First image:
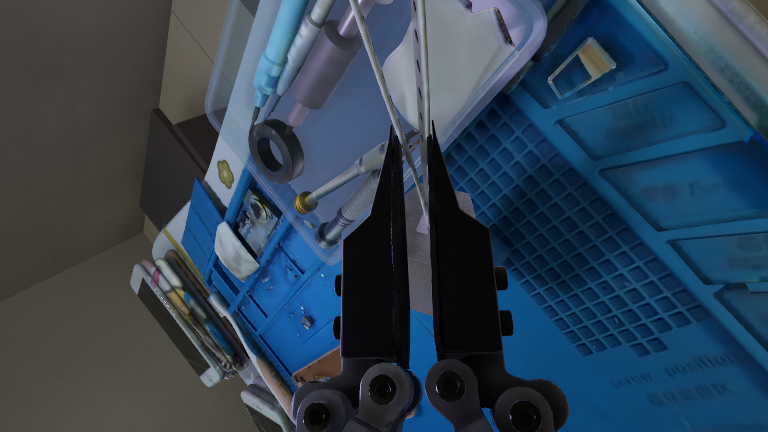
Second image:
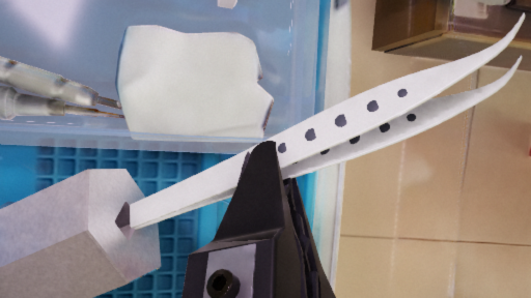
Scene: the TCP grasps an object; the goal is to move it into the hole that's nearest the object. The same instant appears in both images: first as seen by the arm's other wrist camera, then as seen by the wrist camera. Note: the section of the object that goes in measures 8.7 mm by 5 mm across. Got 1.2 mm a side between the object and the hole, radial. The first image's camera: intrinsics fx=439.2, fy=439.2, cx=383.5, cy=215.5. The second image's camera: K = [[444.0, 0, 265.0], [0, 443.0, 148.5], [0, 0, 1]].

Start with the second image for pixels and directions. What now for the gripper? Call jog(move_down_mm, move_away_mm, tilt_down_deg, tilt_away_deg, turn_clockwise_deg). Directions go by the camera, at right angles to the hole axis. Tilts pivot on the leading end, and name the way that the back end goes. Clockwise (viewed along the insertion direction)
jog(0.3, 0.0, -1, 4, 33)

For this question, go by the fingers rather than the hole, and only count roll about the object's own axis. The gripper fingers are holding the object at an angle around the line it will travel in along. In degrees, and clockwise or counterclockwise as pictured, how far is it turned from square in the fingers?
12 degrees, counterclockwise
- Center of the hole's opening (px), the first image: (430, 221)
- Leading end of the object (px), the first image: (429, 217)
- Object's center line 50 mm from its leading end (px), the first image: (410, 120)
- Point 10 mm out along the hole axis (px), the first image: (428, 205)
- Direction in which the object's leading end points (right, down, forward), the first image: [0.18, 0.51, 0.84]
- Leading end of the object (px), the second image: (133, 216)
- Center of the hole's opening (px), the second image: (127, 220)
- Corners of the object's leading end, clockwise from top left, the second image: (129, 203), (136, 206), (136, 230), (130, 227)
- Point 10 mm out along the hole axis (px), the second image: (156, 208)
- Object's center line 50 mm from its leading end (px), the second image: (290, 154)
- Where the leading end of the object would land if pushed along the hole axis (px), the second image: (127, 219)
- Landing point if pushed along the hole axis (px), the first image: (429, 221)
